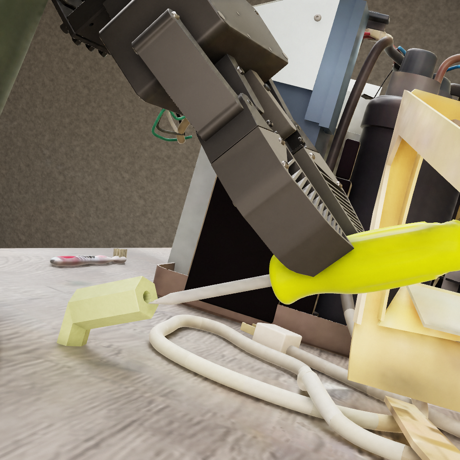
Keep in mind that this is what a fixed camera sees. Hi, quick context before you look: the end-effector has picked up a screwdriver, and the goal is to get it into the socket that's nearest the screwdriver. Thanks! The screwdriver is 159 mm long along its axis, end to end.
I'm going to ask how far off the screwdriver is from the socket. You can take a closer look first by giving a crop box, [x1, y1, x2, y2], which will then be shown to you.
[110, 250, 210, 350]
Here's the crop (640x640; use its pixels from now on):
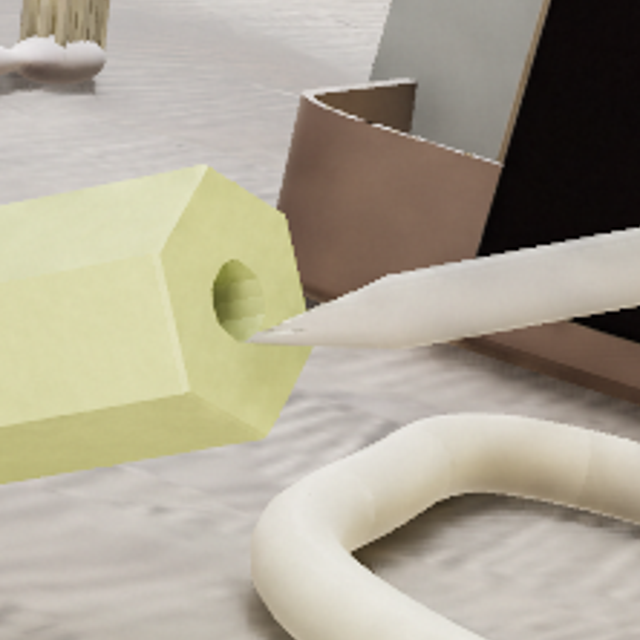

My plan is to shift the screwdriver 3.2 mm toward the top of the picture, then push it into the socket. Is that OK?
Yes. It's already straight, so go ahead.

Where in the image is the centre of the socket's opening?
[238, 300]

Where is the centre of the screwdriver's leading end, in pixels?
[263, 337]

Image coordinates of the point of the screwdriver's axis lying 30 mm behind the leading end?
[595, 274]

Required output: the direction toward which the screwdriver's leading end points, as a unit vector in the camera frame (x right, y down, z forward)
[-0.88, 0.20, 0.43]

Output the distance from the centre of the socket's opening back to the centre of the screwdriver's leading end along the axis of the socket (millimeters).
1.5 mm

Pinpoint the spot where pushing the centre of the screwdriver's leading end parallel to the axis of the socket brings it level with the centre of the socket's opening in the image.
[247, 340]

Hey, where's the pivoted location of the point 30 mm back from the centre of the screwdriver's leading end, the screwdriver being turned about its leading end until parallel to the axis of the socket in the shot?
[594, 276]

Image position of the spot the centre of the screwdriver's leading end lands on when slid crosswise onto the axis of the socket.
[254, 297]
